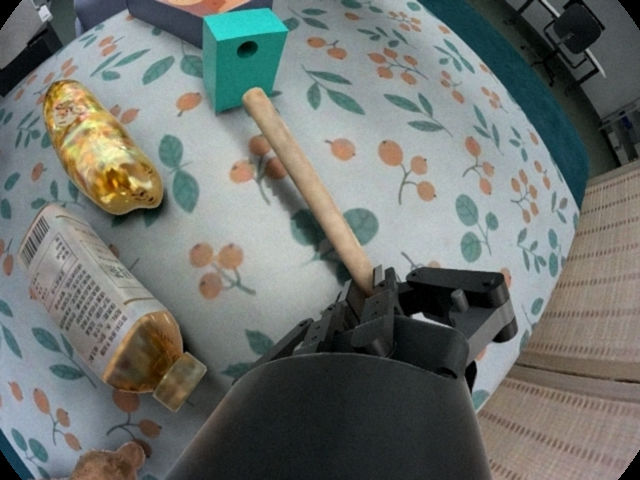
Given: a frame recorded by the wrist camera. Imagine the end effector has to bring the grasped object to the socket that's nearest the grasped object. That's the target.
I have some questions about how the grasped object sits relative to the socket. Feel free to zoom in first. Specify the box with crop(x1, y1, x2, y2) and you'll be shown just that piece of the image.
crop(170, 30, 310, 170)
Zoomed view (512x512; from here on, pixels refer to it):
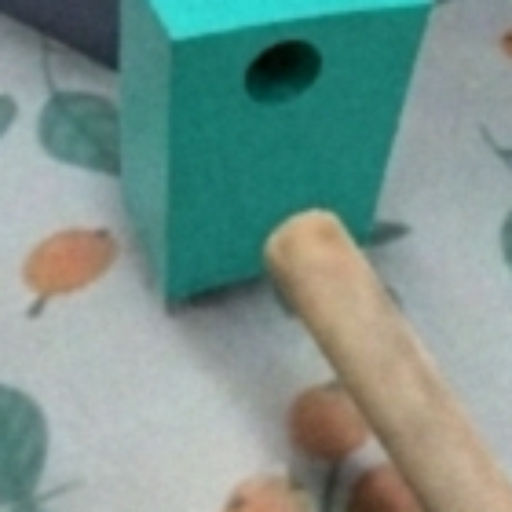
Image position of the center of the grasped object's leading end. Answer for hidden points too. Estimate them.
(291, 225)
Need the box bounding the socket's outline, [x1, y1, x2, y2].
[243, 40, 321, 104]
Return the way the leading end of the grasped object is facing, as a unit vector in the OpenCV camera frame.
[-0.53, -0.83, -0.17]
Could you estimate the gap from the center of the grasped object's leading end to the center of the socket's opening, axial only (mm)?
35 mm
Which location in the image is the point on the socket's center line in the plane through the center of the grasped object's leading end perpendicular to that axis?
(351, 175)
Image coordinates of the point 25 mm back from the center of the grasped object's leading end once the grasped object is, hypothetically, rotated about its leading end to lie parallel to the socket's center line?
(345, 318)
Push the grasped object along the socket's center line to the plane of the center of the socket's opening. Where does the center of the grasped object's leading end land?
(229, 120)
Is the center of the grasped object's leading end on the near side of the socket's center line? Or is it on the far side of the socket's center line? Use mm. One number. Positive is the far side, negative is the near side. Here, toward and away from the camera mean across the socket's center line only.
4
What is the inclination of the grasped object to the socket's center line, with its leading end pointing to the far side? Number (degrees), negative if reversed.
-14
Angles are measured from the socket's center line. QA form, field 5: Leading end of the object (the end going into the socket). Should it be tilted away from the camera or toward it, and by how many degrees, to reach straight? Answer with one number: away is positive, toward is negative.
14°
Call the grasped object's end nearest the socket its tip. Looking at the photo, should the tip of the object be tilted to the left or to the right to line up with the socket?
To the right.
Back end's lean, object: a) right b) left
a
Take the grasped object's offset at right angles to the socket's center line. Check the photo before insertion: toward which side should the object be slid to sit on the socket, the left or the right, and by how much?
The right, 14 mm
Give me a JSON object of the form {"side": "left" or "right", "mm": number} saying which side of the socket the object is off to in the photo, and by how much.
{"side": "left", "mm": 14}
